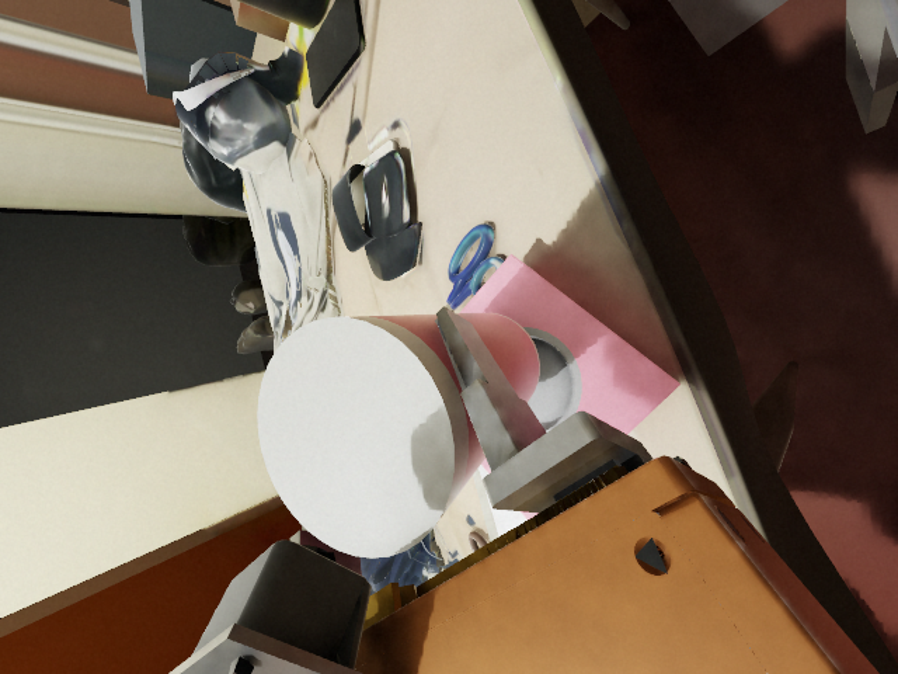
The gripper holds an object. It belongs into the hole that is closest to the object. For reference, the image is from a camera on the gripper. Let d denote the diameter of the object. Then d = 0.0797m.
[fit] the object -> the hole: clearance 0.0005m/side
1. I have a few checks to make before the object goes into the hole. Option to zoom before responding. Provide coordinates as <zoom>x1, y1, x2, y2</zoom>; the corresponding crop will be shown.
<zoom>270, 140, 680, 550</zoom>
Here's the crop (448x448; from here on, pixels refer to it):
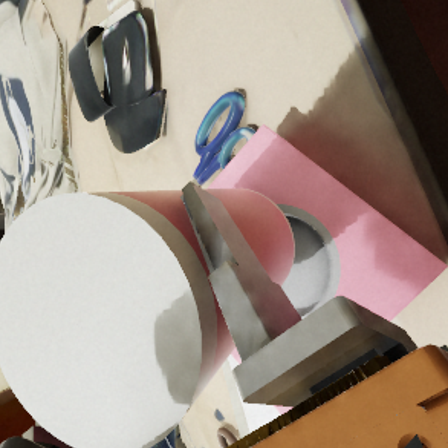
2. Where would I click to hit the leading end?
(236, 246)
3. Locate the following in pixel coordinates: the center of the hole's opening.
(273, 266)
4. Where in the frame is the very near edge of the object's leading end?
(293, 260)
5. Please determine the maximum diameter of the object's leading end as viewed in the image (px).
116 px
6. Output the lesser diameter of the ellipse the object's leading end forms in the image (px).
109 px
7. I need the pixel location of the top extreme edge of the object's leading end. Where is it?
(247, 189)
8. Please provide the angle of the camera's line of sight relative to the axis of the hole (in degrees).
14 degrees
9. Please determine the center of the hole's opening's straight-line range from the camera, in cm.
28.7 cm
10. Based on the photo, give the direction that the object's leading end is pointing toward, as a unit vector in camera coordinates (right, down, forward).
[0.39, -0.07, 0.92]
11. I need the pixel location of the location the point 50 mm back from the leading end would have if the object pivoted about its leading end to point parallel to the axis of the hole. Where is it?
(207, 237)
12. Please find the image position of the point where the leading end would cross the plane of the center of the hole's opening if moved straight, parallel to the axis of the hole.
(249, 250)
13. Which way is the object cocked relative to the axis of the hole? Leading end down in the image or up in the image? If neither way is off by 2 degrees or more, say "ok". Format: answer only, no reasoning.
up
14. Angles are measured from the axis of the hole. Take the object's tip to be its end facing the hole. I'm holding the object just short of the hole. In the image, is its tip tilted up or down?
Up
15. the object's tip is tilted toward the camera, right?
no
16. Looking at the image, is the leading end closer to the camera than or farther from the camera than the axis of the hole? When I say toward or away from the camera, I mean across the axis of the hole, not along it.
farther
